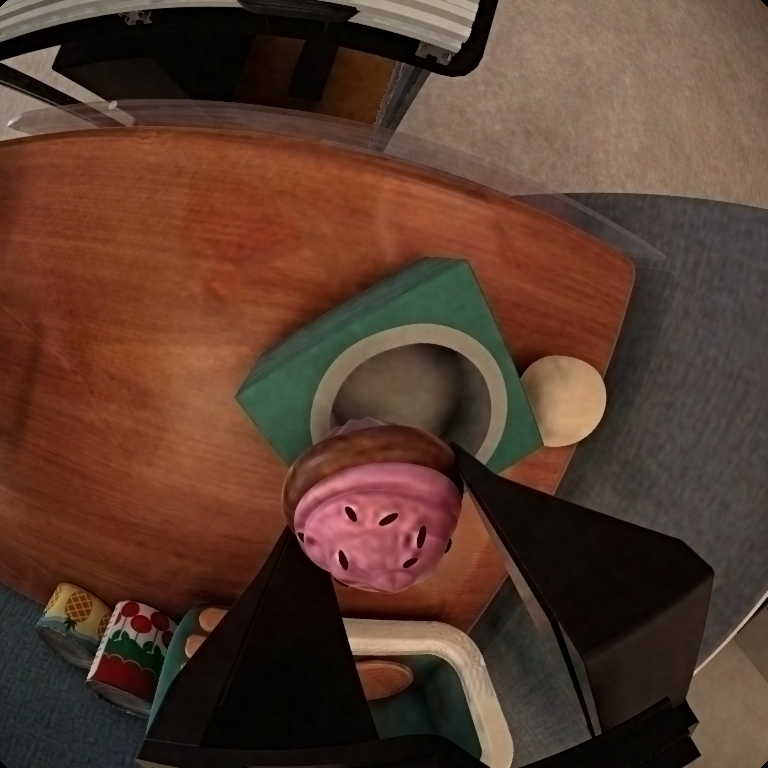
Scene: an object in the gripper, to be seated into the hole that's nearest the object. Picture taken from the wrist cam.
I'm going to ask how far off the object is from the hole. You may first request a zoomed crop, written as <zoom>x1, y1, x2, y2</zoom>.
<zoom>200, 290, 620, 710</zoom>
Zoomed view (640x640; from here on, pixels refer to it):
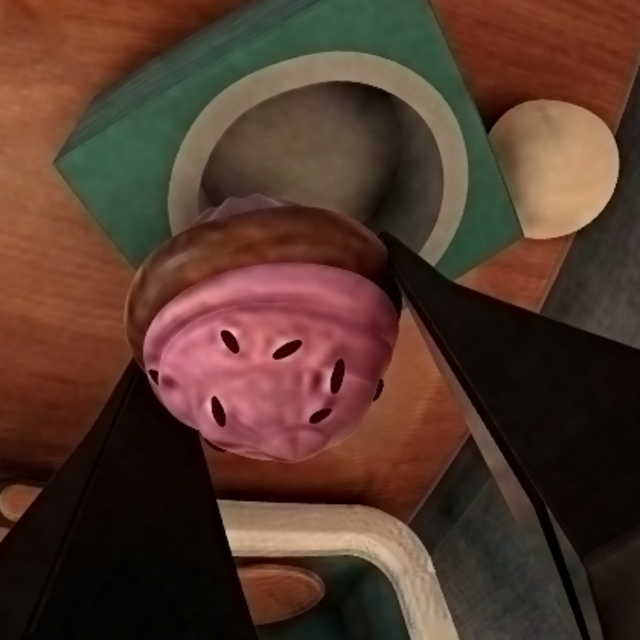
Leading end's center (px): [250, 241]
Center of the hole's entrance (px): [326, 203]
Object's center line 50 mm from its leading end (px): [291, 443]
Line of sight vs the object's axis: 41°
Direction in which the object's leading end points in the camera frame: [-0.17, -0.51, 0.85]
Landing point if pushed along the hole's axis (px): [248, 231]
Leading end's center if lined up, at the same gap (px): [330, 212]

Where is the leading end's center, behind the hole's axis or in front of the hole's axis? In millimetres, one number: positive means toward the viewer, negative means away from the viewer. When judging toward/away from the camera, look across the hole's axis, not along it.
-0.5

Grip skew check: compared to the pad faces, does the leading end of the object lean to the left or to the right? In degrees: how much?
0°

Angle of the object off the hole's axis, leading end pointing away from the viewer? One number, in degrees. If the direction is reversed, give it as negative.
-11

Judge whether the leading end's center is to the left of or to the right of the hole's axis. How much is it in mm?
Left, 18.7 mm

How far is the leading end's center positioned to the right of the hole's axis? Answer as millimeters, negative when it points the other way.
-18.7
